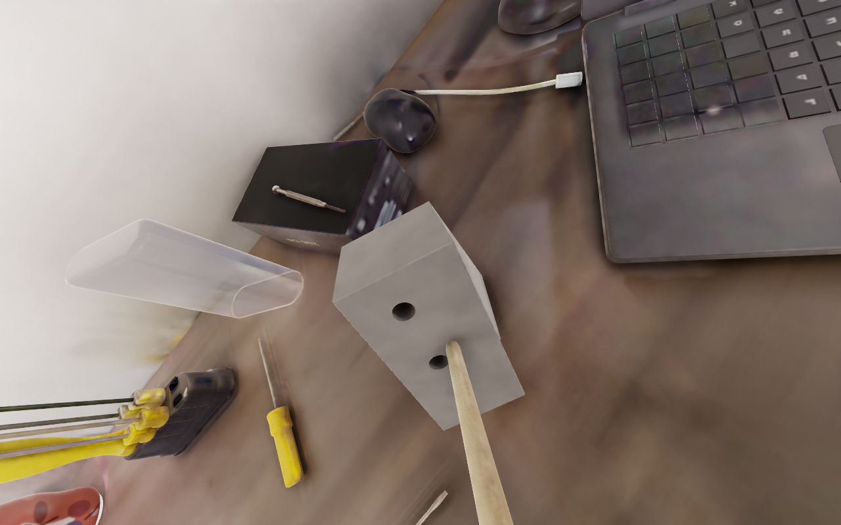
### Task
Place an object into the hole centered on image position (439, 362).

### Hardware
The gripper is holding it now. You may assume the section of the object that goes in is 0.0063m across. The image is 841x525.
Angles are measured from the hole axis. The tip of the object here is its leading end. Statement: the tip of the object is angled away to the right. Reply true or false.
true
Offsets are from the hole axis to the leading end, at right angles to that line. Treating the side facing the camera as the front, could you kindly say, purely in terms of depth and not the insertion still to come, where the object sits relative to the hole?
In front of it
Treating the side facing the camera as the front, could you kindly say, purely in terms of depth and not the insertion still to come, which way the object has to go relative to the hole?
Toward the back
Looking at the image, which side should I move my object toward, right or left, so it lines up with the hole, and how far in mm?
Left, 7 mm
